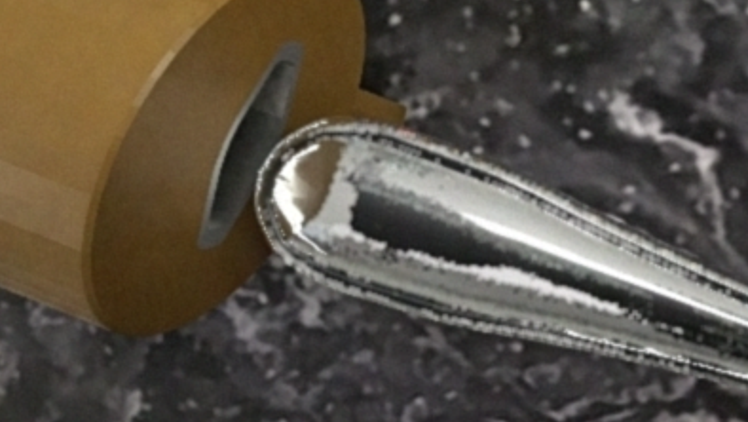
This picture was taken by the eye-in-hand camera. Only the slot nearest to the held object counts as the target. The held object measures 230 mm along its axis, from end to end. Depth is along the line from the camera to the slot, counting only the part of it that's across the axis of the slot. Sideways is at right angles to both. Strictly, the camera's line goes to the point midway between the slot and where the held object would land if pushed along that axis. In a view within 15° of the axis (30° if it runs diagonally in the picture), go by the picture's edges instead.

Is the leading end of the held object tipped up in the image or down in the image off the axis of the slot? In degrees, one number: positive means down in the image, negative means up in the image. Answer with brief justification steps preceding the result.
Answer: Leading end at (262, 170)
50 mm back along its center line: (654, 302)
If it were straight, that would be at (648, 318)
The difference has a component of 16.5 px up in the image
At about 8.94 px/mm, that's 16.5 / 8.94 = 1.8 mm
Its rear end leans asin(1.8 / 50) = 2° that way, so its leading end points down in the image
So: 2
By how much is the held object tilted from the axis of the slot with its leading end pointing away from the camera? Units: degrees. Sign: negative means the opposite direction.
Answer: -3
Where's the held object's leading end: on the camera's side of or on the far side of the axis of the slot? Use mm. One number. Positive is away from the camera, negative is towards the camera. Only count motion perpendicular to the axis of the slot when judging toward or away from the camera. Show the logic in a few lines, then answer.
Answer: Leading end at (262, 170), slot at (252, 143)
Gap along the axis ≈ 1.8 mm
Pushed straight in, it lands at (249, 164)
Its miss has a component of 7.6 px away from the camera
Scale that way ≈ 4.07 px/mm
Offset = 7.6 / 4.07 = 1.9 mm
So: 1.9
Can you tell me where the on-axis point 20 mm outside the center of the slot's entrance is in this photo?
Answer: (405, 201)
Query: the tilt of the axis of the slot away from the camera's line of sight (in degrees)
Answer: 63°
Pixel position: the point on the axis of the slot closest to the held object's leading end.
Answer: (266, 148)
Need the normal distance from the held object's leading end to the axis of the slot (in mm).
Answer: 3.0 mm
